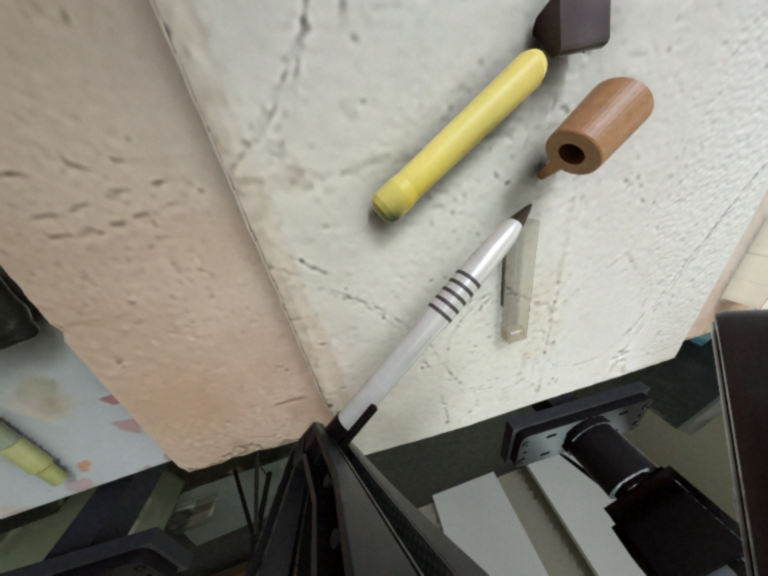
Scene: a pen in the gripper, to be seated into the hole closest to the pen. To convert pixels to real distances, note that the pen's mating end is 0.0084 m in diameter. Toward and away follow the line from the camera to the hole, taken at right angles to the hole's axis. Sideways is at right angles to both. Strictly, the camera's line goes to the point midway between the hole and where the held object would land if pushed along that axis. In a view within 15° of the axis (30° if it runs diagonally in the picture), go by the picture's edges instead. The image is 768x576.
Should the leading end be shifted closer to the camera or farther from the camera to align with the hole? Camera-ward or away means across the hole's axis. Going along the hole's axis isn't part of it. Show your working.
Leading end at [531, 204], hole at [571, 154]
Gap along the axis ≈ 22.5 mm
Pushed straight in, it lands at [580, 152]
Its miss has a component of 6.8 px closer to the camera
Scale that way ≈ 2.1 px/mm
Offset = 6.8 / 2.1 = 3.2 mm
=> farther

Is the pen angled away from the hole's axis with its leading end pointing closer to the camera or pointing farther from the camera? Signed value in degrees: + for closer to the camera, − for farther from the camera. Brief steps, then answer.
If it were straight, the pen would be seen about 67° from end-on
It's seen about 56° from end-on
Its back end leans 67 - 56 = 11° closer to the camera, so its leading end points farther from the camera
=> -11

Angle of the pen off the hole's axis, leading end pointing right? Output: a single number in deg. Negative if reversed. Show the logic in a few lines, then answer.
Leading end at [531, 204]
50 mm back along its center line: [444, 306]
If it were straight, that would be at [438, 301]
The difference has a component of 7.7 px right
At about 2.6 px/mm, that's 7.7 / 2.6 = 3.0 mm
Its back end leans asin(3.0 / 50) = 3° that way, so its leading end points left
=> -3

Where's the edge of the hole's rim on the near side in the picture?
[578, 146]

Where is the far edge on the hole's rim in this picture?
[564, 161]

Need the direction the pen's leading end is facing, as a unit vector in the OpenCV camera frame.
[0.65, -0.76, 0.00]
